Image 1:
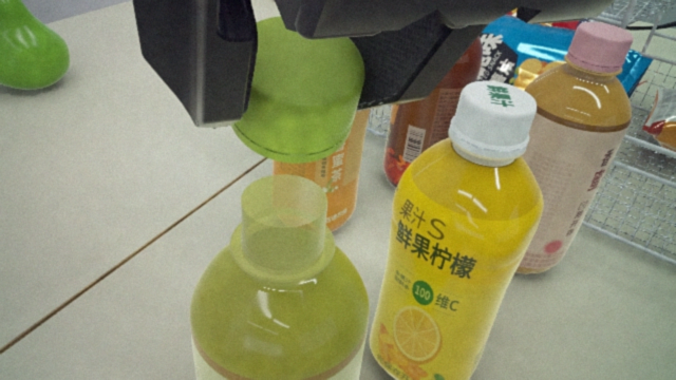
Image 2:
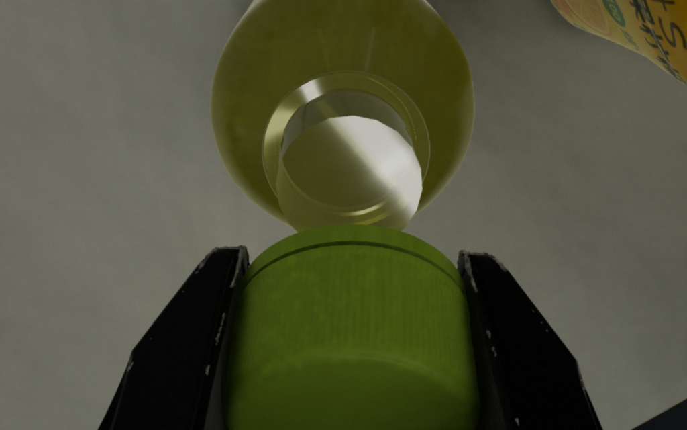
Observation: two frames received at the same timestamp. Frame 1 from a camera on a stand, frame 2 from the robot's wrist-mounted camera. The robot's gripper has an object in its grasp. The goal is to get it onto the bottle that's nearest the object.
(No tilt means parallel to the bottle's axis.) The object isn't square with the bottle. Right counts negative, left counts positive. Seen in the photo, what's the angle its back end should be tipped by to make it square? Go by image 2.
-3°
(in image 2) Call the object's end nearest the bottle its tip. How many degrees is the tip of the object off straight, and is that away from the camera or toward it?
19°, toward the camera
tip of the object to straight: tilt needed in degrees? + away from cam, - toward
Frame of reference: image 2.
+19°
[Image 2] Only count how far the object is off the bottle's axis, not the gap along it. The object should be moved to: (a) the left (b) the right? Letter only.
b
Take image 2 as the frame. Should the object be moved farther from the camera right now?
No
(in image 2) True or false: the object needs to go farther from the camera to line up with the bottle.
False
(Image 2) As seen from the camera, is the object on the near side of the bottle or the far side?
far
